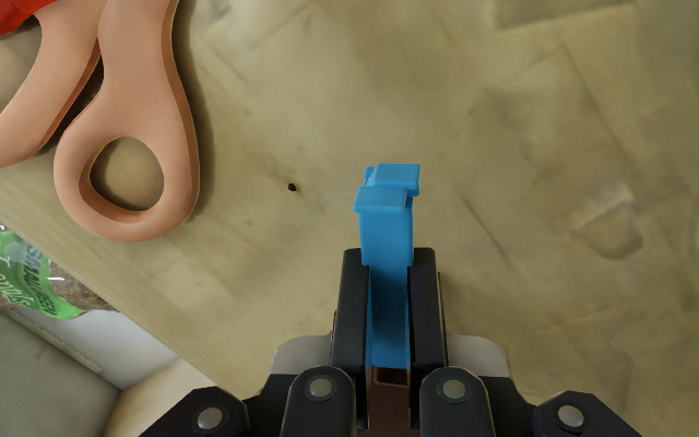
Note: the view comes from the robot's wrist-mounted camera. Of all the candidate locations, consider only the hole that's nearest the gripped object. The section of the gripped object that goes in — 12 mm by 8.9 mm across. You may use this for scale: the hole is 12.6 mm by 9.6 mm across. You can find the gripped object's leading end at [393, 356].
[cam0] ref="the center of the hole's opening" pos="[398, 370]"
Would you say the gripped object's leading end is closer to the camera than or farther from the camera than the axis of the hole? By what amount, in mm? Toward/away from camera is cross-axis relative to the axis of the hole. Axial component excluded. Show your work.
Leading end at [393, 356], hole at [398, 370]
Gap along the axis ≈ 8.0 mm
Pushed straight in, it lands at [388, 375]
Its miss has a component of 7.0 px closer to the camera
Scale that way ≈ 2.79 px/mm
Offset = 7.0 / 2.79 = 2.5 mm
Answer: closer, 2.5 mm
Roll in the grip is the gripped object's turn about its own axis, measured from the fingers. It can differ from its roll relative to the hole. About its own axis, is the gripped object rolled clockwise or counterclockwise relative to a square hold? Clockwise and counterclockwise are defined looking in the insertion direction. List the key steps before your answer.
Across its leading end, its midline runs from [372, 355] to [413, 358]
Square in the fingers, that would run from [372, 356] to [413, 356]
So it's rolled about 5° clockwise
Answer: clockwise
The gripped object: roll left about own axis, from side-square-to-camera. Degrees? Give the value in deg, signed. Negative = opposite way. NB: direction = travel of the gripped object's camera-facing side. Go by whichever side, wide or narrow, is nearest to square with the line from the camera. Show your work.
Across its leading end, its midline runs from [372, 355] to [413, 358]
Square to the camera, that would run from [372, 357] to [413, 356]
So it's rolled about 8° left
Answer: 8
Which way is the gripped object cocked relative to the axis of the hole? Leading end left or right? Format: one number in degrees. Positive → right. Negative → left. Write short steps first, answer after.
Leading end at [393, 356]
50 mm back along its center line: [386, 206]
If it were straight, that would be at [429, 209]
The difference has a component of 41.9 px left
At about 4.52 px/mm, that's 41.9 / 4.52 = 9.3 mm
Its tail end leans asin(9.3 / 50) = 11° that way, so its leading end points right
Answer: 11
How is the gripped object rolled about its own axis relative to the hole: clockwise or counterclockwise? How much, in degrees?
clockwise, 6 deg
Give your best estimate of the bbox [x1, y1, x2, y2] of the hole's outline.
[376, 355, 421, 386]
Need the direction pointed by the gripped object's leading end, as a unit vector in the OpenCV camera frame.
[0.07, 0.81, 0.58]
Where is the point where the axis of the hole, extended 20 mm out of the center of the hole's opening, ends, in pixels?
[411, 322]
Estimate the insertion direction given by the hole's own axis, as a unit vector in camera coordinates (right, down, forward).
[-0.11, 0.80, 0.59]
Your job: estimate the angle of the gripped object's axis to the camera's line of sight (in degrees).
40 deg
